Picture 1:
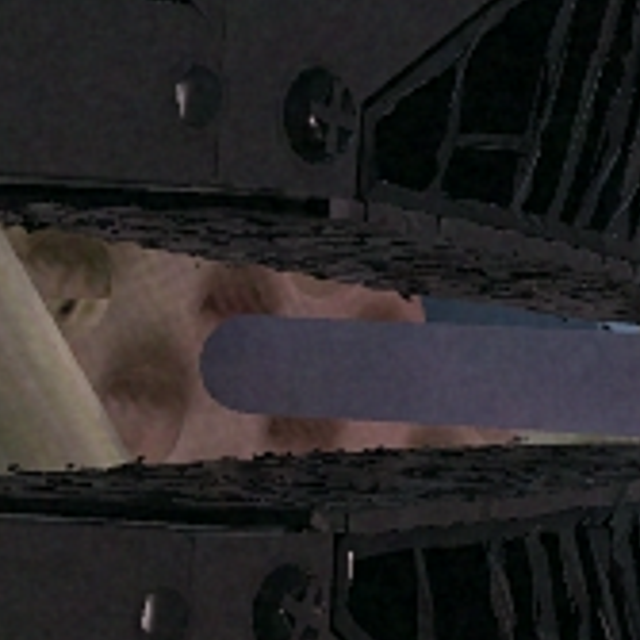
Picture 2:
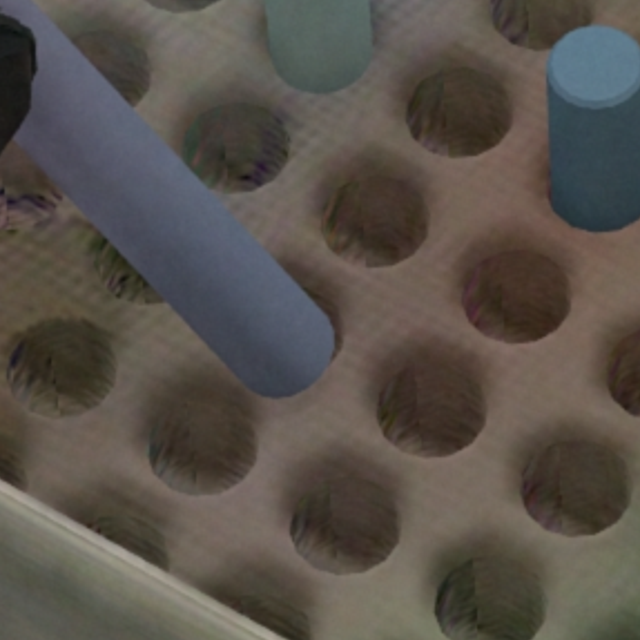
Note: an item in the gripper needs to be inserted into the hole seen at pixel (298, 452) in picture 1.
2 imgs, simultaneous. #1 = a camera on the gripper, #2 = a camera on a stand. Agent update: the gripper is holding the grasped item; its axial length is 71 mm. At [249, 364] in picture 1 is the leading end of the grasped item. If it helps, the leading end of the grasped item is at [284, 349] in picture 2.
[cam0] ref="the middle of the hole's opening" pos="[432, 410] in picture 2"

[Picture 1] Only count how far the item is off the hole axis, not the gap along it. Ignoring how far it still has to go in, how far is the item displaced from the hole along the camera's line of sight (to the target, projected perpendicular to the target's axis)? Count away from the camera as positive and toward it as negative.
-10 mm
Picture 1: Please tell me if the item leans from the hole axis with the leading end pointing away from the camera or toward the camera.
away
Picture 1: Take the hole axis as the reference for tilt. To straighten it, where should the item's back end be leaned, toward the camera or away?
It should be leaned away from the camera.
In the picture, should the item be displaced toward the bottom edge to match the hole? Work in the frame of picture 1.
Yes
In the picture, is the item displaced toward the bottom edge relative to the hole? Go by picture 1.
No
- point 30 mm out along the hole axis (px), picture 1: [602, 470]
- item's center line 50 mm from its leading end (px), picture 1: [634, 384]
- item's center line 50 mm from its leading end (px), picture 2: [31, 79]
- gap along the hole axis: 3 mm
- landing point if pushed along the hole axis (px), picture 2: [286, 366]
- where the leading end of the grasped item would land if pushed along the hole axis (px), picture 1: [222, 362]
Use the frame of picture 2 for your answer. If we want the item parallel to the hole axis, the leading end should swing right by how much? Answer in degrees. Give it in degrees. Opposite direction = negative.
-19
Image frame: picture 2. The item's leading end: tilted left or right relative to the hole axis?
right
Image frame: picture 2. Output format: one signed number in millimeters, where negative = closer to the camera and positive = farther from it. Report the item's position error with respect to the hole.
5
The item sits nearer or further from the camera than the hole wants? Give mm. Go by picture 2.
Further, 5 mm.
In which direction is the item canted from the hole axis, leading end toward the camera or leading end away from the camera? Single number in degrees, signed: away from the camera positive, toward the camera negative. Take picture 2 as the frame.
5
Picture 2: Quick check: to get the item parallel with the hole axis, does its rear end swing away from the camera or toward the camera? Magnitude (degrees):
away, 5°
